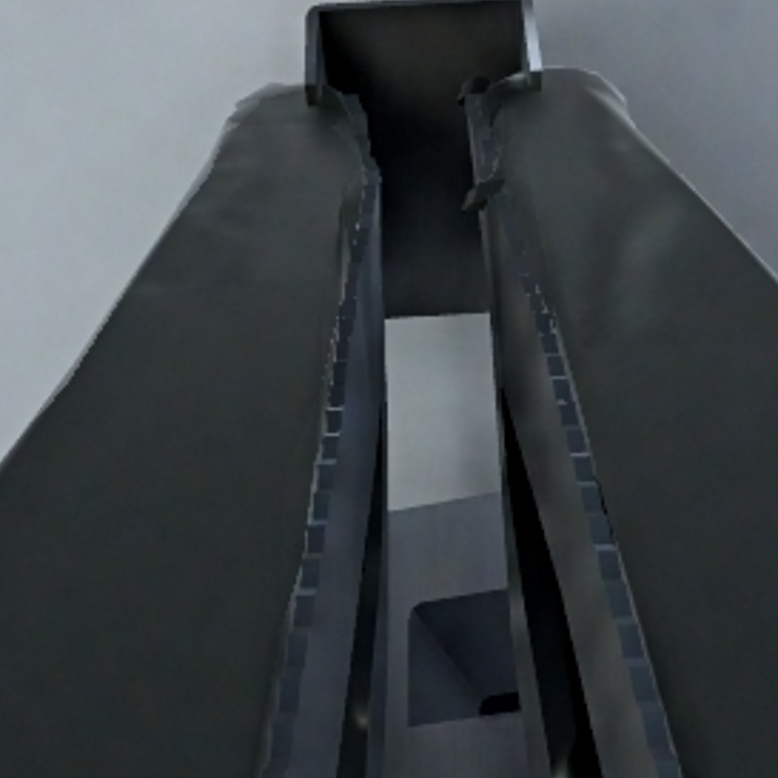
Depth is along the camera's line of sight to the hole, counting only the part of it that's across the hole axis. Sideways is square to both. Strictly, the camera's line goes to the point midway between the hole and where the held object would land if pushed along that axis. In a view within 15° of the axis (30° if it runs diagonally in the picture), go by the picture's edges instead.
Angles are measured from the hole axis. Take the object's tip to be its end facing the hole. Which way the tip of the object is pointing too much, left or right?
It points too much to the left.
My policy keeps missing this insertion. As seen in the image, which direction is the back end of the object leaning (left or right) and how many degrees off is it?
Right, 15 degrees
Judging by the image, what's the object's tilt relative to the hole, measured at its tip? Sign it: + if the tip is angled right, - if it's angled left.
-15°
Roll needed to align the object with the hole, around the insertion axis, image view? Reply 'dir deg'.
cw 2
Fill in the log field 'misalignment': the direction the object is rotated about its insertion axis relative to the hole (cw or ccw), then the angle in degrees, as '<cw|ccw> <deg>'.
ccw 2
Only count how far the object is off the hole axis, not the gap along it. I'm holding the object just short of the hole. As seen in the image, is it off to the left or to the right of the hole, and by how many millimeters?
To the right, 5.1 mm
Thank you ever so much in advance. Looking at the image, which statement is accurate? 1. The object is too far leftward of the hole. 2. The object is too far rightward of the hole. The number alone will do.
2
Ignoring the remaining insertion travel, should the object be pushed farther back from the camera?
No.
